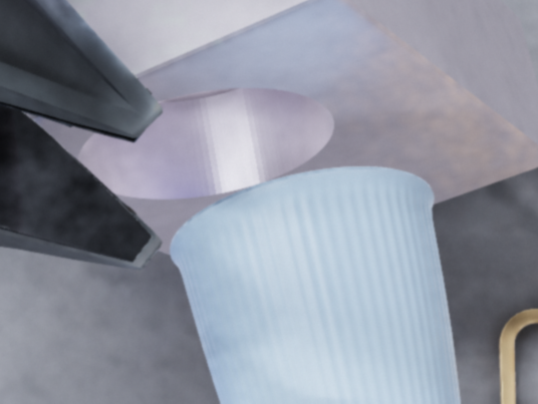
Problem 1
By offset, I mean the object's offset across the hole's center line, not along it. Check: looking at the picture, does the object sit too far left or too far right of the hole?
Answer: Too far right

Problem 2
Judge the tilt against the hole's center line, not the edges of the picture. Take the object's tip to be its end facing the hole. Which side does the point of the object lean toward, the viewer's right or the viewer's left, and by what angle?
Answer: The viewer's left, 2°

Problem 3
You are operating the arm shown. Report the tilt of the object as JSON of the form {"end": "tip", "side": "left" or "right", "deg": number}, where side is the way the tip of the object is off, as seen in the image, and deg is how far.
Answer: {"end": "tip", "side": "left", "deg": 2}

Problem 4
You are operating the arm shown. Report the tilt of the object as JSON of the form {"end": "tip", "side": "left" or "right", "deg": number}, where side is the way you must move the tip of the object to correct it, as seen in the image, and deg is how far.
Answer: {"end": "tip", "side": "right", "deg": 2}

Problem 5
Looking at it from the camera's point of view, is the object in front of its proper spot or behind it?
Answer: front
